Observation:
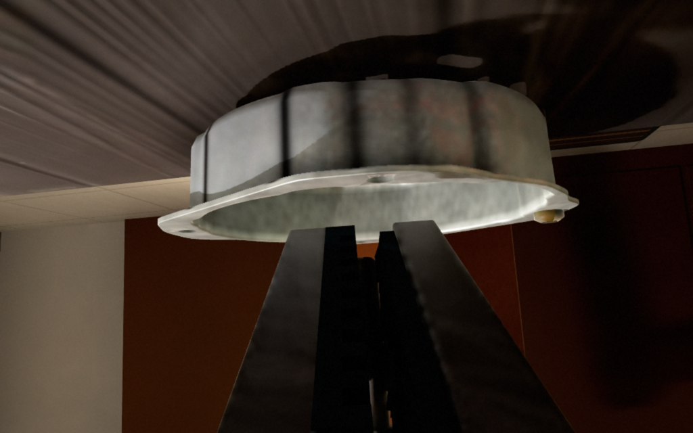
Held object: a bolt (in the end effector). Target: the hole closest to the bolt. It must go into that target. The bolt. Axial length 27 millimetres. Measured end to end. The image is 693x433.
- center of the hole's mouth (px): [380, 179]
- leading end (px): [363, 258]
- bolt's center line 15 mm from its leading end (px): [370, 357]
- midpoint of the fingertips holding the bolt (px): [366, 302]
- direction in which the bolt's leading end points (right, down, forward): [-0.07, -0.97, 0.25]
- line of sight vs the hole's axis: 77°
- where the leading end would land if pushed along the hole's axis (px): [358, 176]
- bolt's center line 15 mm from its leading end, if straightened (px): [368, 357]
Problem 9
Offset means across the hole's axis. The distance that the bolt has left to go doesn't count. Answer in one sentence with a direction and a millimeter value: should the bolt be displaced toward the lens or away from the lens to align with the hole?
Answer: It should be displaced 4 mm away from the lens.
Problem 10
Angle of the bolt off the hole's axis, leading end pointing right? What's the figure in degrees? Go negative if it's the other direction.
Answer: -1
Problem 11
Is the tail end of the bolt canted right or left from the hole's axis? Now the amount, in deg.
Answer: 1° right
